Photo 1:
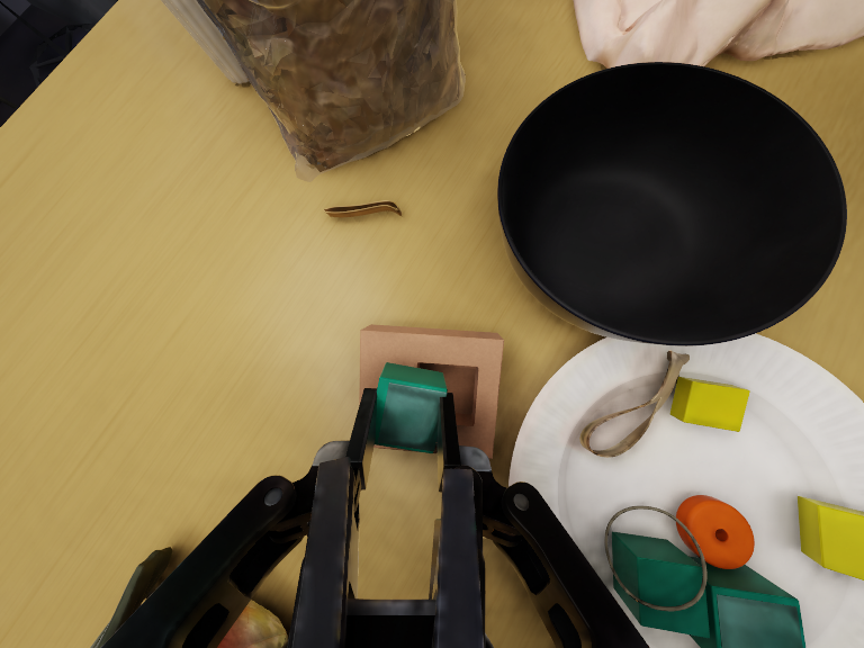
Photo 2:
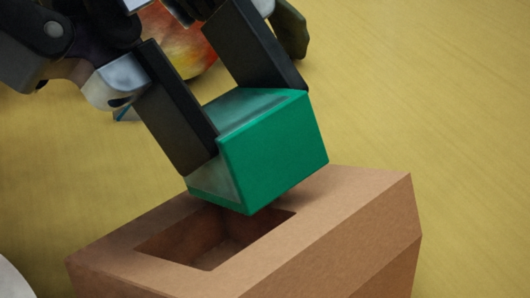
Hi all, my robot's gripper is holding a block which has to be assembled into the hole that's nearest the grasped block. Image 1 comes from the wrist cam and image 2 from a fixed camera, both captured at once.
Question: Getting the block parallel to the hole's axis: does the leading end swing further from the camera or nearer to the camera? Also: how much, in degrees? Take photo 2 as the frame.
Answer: 4° nearer
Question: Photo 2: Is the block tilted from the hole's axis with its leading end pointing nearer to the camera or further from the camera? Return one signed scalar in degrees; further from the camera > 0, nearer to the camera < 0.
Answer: +4
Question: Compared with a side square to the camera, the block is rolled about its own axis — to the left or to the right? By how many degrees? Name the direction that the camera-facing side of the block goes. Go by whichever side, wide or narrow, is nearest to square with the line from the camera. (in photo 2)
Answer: 29° right
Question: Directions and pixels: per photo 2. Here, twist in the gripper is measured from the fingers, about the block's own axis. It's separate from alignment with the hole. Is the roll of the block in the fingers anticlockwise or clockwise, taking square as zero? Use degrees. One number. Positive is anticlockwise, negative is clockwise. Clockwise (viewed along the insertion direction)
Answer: -8
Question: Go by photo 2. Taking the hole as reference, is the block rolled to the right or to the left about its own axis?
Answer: Left
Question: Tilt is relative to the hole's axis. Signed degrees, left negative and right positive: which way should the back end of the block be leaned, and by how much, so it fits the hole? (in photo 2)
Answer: +5°
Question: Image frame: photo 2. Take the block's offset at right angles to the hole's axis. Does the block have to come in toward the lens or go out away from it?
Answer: in
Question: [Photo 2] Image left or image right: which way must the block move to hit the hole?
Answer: Image left
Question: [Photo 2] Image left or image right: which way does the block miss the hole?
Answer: Image right
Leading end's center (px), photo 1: [409, 395]
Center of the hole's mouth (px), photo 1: [446, 394]
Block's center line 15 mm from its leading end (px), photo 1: [408, 407]
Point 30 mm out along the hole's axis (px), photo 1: [445, 420]
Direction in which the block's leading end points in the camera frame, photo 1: [-0.05, -0.15, 0.99]
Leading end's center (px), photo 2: [258, 179]
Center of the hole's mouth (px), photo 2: [213, 231]
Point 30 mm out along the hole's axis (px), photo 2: [186, 140]
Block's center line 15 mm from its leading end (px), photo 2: [242, 138]
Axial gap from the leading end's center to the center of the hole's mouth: 8.0 mm
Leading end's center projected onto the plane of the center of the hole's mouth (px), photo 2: [264, 201]
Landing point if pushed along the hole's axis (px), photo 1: [411, 390]
